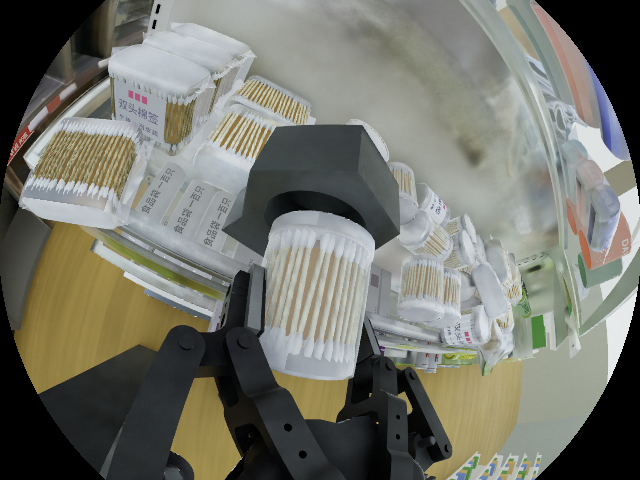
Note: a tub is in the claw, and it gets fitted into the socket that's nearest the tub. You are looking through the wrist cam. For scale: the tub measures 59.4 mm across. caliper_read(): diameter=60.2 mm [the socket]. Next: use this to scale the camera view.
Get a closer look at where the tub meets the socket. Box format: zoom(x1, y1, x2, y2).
zoom(150, 100, 440, 390)
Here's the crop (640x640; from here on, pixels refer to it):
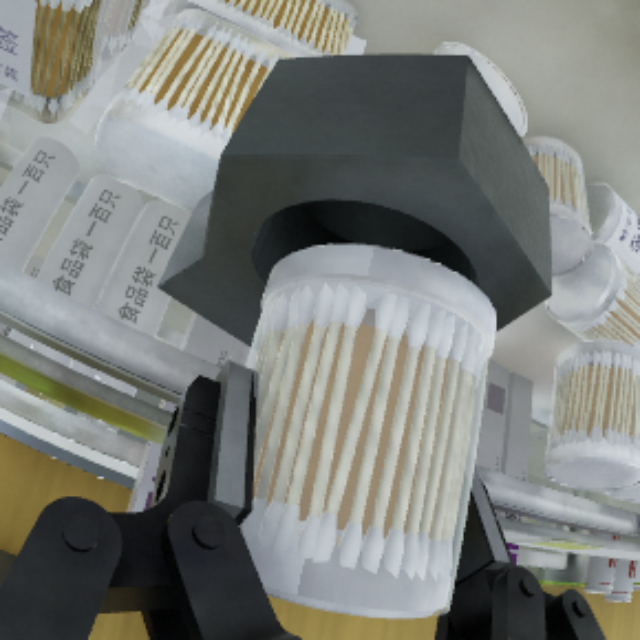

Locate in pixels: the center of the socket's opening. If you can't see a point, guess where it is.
(361, 280)

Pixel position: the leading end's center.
(381, 307)

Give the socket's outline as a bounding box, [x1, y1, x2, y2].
[250, 200, 477, 336]

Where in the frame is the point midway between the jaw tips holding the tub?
(341, 442)

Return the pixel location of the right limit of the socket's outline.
(473, 305)

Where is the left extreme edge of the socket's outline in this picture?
(250, 256)

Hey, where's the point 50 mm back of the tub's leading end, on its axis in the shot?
(339, 500)

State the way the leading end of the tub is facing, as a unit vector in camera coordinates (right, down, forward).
[0.19, -0.88, 0.42]

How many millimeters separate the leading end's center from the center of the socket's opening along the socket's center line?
5.1 mm

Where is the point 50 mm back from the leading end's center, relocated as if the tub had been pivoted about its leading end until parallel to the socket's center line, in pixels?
(340, 499)

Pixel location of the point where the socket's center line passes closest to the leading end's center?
(357, 296)

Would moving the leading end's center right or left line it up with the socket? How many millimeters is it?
left, 6.5 mm

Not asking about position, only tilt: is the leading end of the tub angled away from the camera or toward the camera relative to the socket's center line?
toward

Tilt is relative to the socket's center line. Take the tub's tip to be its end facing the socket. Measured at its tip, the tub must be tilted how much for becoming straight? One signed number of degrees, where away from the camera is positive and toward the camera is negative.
+5°
